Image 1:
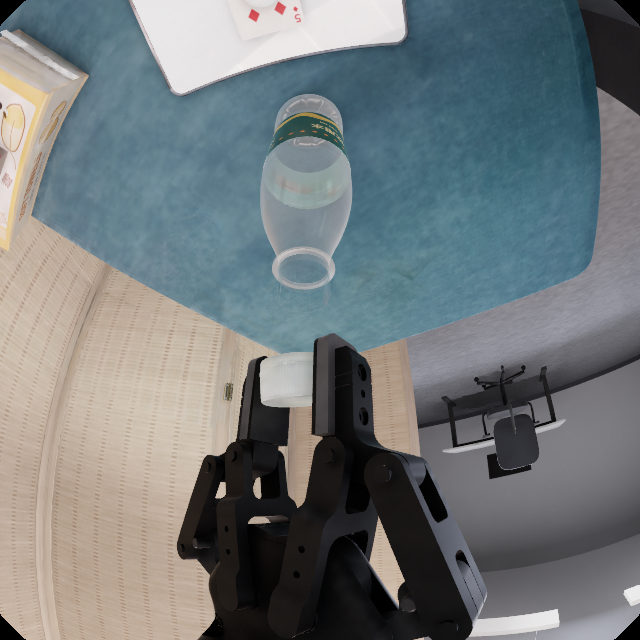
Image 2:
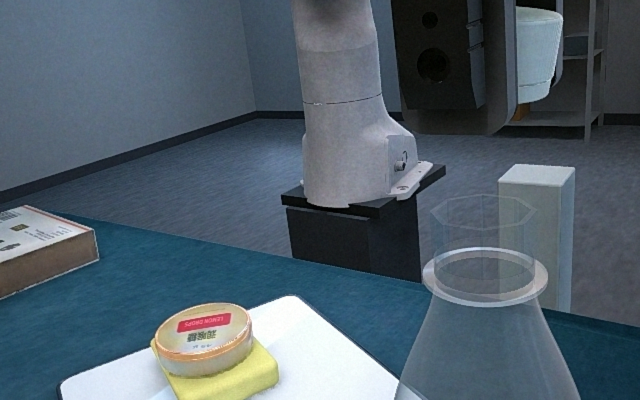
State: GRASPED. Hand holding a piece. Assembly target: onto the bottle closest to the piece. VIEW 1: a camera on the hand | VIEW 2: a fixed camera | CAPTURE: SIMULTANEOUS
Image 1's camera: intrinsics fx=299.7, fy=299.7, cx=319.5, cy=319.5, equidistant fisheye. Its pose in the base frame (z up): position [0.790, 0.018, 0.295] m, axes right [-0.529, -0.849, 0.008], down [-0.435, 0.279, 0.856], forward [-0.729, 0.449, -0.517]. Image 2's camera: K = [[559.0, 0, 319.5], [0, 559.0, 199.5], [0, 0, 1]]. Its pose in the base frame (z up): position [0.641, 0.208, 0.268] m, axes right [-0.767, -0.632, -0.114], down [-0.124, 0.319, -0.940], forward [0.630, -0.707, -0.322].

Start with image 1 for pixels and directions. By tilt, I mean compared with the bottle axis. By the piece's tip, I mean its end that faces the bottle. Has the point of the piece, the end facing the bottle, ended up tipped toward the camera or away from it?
Toward the camera
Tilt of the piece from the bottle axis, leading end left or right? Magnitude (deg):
5° left
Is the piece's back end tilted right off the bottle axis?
Yes
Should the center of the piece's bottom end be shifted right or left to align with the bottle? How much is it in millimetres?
1.6 mm right
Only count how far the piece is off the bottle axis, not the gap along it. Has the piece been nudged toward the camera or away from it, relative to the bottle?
Away from it
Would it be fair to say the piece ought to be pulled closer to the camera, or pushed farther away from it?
pulled
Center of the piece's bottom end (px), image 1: x=297, y=362
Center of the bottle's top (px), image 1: x=302, y=298
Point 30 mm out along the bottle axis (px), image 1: x=301, y=358
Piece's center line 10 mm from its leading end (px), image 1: x=298, y=386
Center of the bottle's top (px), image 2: x=482, y=210
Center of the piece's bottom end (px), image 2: x=477, y=87
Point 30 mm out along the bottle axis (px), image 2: x=479, y=90
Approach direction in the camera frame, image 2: [0.11, 0.94, 0.32]
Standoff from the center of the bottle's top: 31.1 mm
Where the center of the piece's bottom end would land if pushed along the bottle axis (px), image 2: x=480, y=214
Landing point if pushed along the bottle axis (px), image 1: x=299, y=301
